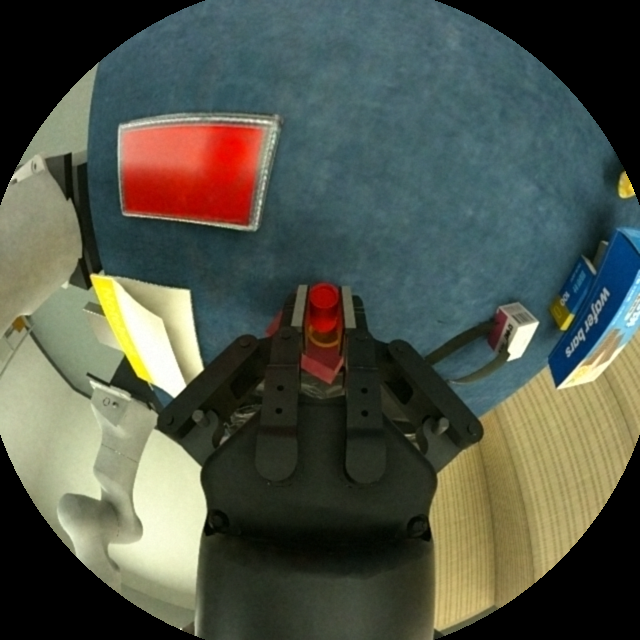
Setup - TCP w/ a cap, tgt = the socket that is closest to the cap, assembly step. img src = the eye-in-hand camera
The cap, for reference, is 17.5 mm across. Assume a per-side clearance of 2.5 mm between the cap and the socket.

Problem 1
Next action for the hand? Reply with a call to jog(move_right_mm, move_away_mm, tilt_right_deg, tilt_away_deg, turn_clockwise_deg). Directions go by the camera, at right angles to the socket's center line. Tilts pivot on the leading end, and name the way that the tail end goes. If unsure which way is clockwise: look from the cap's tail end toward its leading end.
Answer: jog(2.5, -2.8, 1, 0, 0)
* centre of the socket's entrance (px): (326, 328)
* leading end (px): (323, 320)
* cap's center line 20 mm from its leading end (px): (323, 305)
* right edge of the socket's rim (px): (342, 330)
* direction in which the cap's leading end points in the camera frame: [-0.01, 0.47, 0.88]
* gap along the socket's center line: 7 mm
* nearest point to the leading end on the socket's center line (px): (326, 324)
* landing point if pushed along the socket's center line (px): (322, 325)
